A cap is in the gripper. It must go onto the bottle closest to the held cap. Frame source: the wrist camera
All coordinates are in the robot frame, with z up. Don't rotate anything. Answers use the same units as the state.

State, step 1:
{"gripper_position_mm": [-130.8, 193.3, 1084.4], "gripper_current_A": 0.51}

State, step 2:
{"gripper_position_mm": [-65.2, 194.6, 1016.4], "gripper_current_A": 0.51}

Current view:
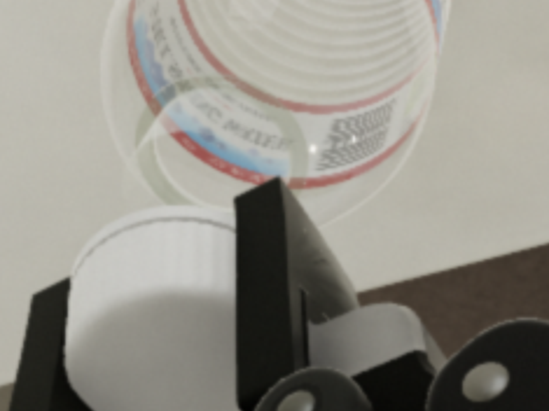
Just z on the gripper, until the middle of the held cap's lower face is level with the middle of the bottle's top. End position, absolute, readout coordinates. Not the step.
[-65.2, 194.6, 976.8]
